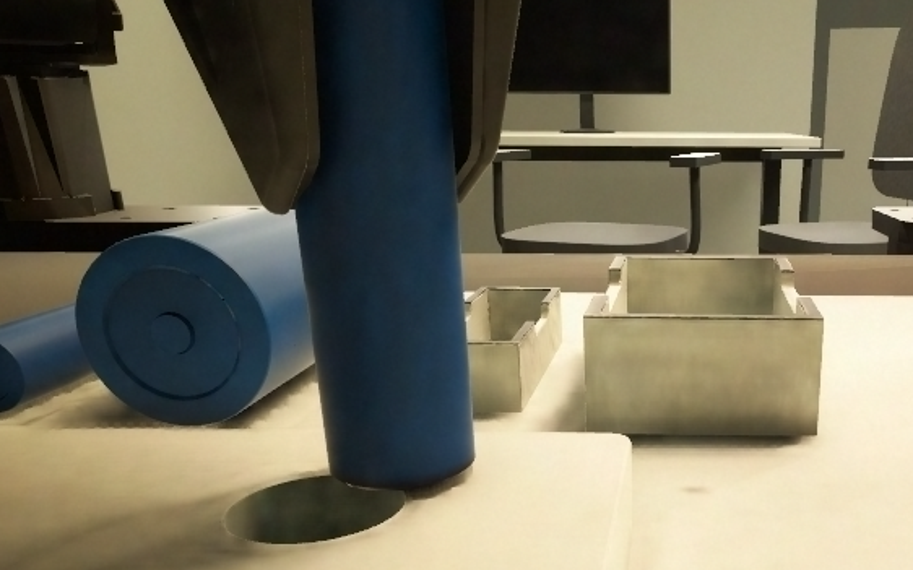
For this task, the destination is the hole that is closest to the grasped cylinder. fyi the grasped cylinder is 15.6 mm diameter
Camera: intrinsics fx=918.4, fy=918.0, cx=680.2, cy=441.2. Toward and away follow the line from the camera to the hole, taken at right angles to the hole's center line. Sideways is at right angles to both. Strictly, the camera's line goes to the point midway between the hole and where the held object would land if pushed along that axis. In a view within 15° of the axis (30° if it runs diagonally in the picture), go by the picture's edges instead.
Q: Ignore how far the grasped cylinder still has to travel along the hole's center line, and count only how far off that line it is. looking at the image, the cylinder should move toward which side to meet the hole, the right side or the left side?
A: the left side
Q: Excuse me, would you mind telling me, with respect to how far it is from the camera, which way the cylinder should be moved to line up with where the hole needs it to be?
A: Nearer the camera
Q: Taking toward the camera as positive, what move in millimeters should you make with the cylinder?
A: 6 mm
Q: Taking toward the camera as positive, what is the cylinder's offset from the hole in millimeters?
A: -6 mm
